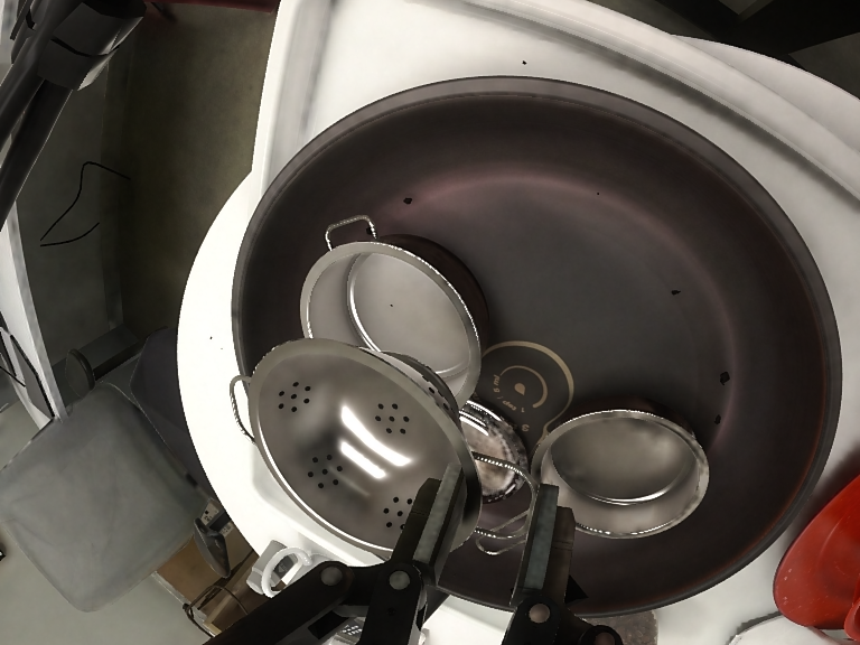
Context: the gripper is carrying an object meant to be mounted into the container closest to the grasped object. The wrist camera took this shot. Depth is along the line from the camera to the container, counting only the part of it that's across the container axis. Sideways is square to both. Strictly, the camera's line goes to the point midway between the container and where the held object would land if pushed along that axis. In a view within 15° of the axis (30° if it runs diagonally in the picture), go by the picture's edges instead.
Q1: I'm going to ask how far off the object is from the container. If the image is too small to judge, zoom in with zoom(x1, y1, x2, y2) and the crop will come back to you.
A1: zoom(180, 50, 670, 540)
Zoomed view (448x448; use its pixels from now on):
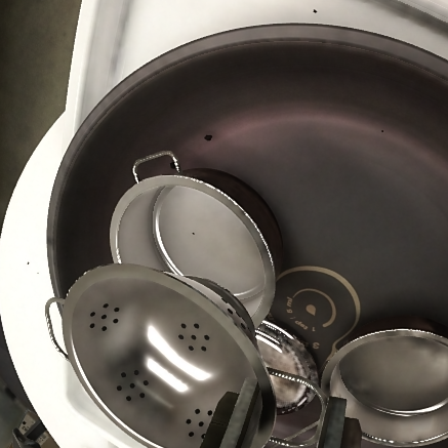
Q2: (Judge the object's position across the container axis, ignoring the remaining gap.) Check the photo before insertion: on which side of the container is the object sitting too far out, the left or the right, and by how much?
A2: The right, 27.0 mm
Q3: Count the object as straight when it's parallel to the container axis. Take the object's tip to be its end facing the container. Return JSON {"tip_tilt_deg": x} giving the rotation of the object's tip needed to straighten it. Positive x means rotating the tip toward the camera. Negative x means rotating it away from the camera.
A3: {"tip_tilt_deg": 5}
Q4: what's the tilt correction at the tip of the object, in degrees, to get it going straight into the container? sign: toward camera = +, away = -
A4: +5°
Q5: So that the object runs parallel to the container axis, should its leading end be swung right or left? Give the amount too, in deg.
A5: left, 3 degrees
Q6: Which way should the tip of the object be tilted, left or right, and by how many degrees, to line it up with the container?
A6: Left, 3 degrees
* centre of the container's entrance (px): [184, 266]
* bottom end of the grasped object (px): [200, 329]
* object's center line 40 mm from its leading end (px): [155, 379]
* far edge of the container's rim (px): [149, 309]
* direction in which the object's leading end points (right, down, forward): [0.40, -0.35, 0.85]
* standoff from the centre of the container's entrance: 28.6 mm
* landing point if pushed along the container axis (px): [225, 297]
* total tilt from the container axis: 6 degrees
